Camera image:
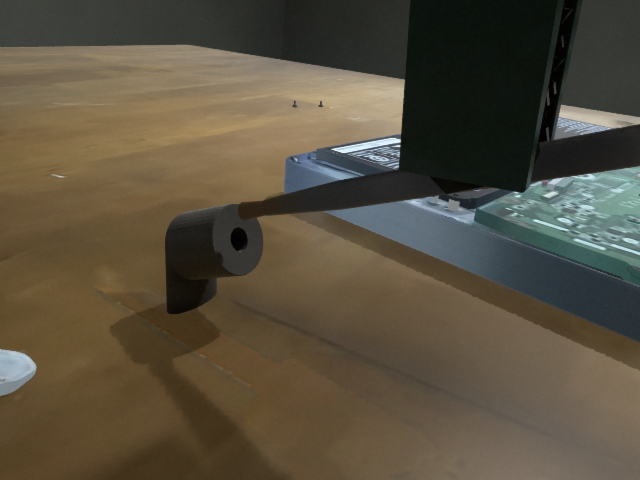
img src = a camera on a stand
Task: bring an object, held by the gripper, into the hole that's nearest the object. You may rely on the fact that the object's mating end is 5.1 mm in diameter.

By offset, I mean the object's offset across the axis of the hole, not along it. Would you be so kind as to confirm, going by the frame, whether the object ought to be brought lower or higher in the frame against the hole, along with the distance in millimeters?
Lower, 7 mm
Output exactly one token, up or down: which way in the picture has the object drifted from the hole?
up
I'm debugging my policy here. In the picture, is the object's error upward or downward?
Upward
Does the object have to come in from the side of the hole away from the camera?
No
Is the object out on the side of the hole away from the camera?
No
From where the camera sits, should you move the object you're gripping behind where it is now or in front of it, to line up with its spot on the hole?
Behind
